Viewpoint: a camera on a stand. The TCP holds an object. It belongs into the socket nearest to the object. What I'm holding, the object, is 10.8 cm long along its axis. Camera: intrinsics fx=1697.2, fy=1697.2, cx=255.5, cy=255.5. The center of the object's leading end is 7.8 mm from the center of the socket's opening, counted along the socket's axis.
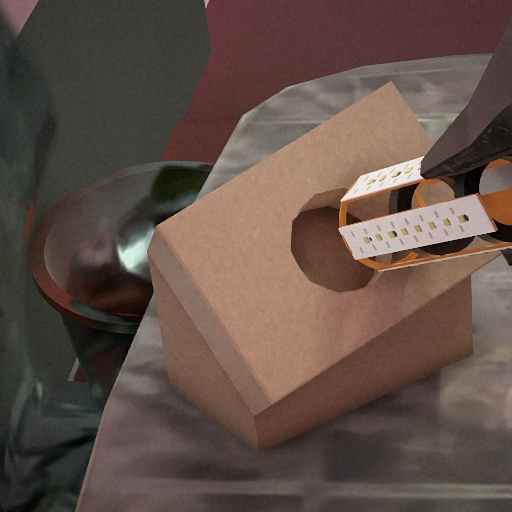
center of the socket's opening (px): (342, 240)
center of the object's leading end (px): (383, 221)
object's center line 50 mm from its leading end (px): (444, 206)
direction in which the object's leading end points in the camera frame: [-0.38, 0.09, 0.92]
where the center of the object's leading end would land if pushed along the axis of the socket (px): (379, 225)
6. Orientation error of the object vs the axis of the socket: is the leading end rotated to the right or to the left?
left
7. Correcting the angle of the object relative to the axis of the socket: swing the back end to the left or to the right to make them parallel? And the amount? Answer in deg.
left, 14.7°
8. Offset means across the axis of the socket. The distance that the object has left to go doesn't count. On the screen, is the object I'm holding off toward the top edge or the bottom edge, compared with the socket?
top
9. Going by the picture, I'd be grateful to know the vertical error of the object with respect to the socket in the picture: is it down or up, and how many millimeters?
Up, 6.4 mm
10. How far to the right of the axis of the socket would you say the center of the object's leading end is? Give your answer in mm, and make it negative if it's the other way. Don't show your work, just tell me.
+15.2
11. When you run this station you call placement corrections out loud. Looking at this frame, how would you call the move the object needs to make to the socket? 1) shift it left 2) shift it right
1
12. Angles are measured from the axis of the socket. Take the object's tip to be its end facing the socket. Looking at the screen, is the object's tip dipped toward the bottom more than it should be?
No
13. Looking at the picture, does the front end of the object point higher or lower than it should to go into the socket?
higher
